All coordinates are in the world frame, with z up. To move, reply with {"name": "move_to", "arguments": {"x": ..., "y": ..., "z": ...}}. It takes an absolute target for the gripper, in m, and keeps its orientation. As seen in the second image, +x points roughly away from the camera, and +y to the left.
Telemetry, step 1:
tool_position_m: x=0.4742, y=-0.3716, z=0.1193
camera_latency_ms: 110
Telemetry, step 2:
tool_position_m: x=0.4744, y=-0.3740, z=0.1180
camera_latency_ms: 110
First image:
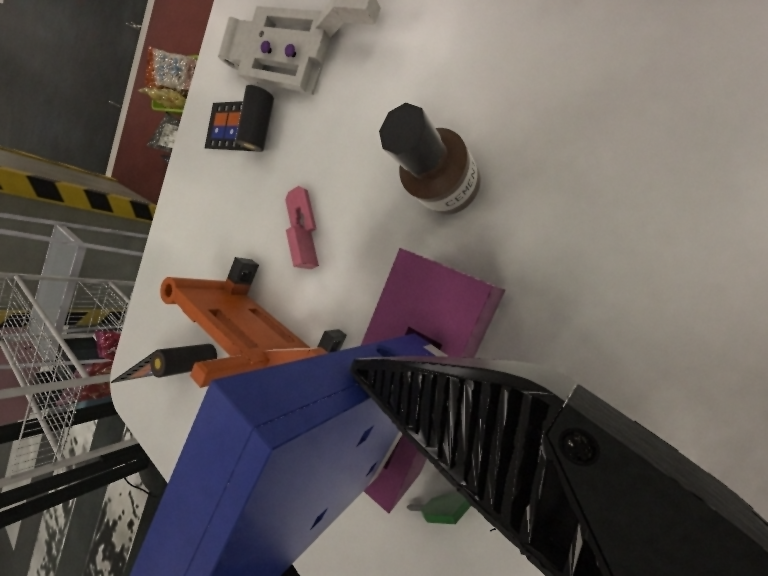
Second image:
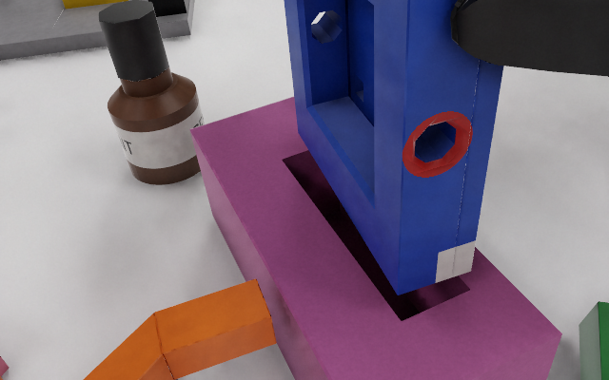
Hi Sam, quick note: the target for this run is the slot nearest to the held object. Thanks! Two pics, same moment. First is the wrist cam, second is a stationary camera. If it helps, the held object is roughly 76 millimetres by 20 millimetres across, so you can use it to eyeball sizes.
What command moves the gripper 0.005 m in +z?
{"name": "move_to", "arguments": {"x": 0.4744, "y": -0.3740, "z": 0.1230}}
